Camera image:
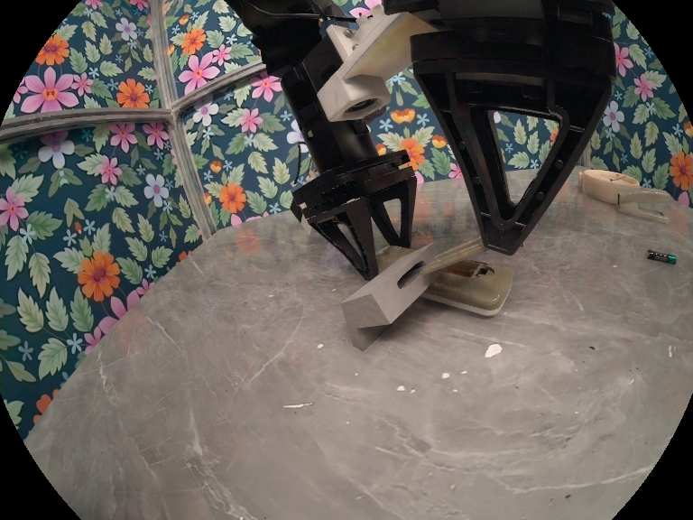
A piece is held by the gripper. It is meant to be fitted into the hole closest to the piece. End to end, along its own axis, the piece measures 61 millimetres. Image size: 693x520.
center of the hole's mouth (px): (412, 274)
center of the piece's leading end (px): (428, 265)
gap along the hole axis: 0.0045 m
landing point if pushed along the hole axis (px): (423, 267)
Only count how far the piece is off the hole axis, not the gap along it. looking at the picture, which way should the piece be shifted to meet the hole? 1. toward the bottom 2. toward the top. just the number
1
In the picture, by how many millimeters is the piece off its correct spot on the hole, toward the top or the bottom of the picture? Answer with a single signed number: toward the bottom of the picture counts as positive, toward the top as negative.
-1.4 mm
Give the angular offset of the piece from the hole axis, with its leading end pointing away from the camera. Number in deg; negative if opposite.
-5
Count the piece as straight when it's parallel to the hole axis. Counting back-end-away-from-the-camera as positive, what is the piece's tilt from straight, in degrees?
5 degrees
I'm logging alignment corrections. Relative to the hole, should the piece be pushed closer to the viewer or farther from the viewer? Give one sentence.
It should be pushed closer to the viewer.
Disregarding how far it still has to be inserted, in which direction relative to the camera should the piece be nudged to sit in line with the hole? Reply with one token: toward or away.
toward
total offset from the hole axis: 0.0107 m
